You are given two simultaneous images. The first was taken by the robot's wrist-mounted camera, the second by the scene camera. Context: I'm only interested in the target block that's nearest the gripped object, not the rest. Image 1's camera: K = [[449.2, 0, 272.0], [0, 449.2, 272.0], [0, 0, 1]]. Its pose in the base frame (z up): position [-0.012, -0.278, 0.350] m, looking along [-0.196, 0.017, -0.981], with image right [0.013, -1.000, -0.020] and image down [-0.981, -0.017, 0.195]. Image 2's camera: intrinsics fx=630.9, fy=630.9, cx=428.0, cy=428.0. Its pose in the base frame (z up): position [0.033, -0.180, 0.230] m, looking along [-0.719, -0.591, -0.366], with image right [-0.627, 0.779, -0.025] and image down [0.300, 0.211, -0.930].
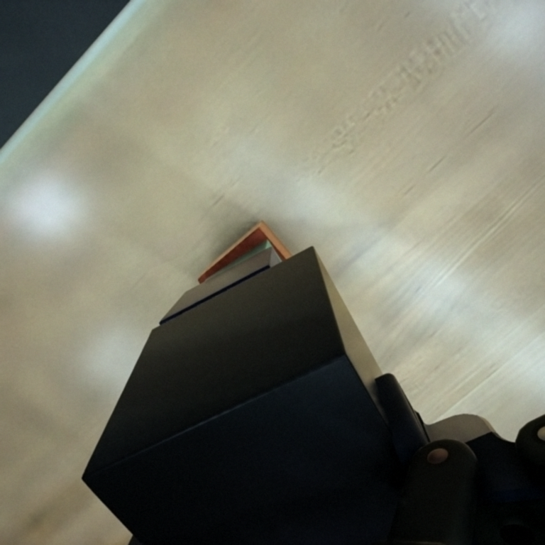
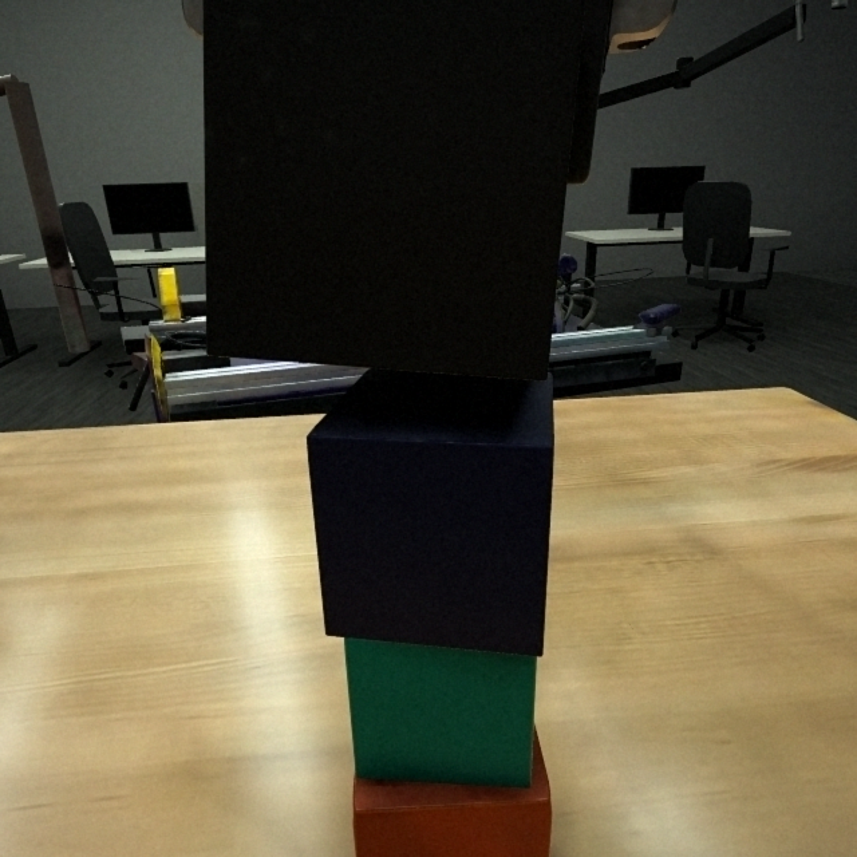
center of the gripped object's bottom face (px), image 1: (274, 358)
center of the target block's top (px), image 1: (243, 347)
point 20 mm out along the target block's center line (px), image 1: (238, 368)
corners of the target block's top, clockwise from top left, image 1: (156, 322), (269, 263), (329, 372), (219, 426)
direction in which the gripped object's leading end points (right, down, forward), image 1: [-0.02, -0.37, 0.93]
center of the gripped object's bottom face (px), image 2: (403, 354)
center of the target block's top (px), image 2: (444, 399)
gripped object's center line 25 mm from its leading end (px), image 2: (409, 245)
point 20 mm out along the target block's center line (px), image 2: (442, 312)
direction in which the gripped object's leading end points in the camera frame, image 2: [-0.06, 0.98, 0.21]
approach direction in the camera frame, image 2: [0.03, 0.93, 0.37]
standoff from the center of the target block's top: 9 mm
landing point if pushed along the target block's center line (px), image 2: (405, 389)
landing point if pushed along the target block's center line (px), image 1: (274, 349)
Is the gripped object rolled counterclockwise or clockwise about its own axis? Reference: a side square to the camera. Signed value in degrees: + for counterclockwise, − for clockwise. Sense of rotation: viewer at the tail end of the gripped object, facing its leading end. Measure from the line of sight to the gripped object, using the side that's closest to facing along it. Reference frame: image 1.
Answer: 27
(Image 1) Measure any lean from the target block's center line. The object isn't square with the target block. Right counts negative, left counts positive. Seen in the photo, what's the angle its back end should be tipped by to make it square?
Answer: 4°
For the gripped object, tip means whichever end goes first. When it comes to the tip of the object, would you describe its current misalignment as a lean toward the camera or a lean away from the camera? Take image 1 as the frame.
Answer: Toward
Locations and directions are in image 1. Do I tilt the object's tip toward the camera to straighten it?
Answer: No.
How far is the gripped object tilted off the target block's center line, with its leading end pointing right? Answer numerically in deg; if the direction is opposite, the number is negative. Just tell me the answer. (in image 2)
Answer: -5
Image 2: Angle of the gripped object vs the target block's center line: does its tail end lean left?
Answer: no
